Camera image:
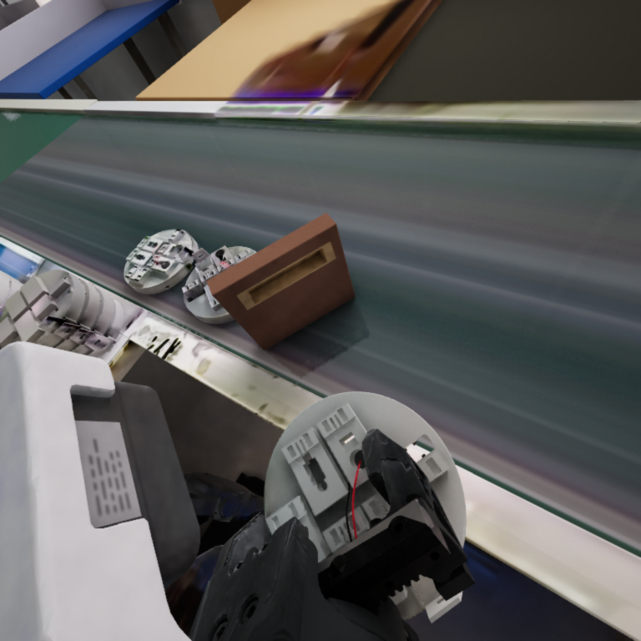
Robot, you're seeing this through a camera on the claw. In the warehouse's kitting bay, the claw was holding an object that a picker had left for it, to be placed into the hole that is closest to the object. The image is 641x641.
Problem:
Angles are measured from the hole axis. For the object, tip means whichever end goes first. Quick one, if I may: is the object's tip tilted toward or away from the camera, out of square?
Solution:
Toward

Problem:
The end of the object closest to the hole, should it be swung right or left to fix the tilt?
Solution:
It should be swung right.

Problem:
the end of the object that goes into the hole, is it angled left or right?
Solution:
left

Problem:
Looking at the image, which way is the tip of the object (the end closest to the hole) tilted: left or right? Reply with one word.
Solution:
left

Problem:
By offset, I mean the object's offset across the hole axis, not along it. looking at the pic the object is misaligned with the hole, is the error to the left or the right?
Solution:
to the left

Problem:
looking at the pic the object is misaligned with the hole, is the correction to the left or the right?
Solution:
to the right
